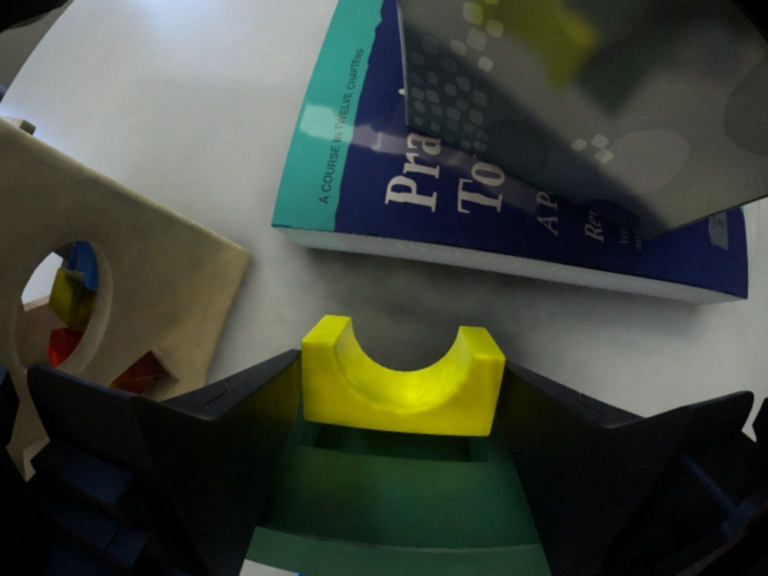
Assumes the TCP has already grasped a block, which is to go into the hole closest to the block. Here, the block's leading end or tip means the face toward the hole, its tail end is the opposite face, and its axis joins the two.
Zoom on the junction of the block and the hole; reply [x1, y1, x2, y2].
[270, 220, 580, 530]
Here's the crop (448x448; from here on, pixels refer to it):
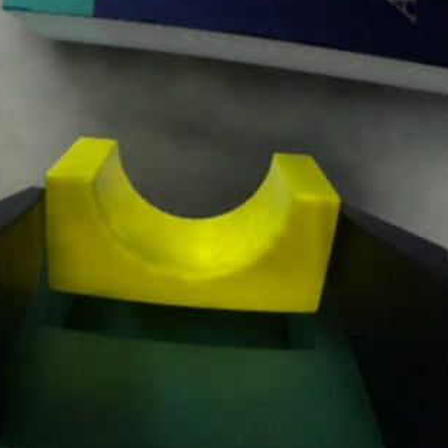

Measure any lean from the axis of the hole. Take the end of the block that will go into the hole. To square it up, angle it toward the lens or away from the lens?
Away from the lens

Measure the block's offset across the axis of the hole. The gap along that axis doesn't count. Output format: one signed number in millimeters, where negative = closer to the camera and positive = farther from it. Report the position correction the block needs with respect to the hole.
-2.8

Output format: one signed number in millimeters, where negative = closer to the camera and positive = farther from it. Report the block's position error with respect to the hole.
2.8

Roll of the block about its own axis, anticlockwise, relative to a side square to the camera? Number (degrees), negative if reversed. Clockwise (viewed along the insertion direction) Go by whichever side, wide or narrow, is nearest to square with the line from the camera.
0

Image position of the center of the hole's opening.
(181, 297)

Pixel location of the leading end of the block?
(185, 273)

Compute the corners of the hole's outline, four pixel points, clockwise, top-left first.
(73, 247), (297, 267), (315, 349), (39, 324)

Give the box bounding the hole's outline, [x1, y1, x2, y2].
[39, 247, 315, 349]

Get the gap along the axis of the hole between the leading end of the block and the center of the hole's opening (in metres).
0.0056

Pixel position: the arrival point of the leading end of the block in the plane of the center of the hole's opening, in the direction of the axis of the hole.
(183, 290)

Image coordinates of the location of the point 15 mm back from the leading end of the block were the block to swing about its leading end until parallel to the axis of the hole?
(190, 222)

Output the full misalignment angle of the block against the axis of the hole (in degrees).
7
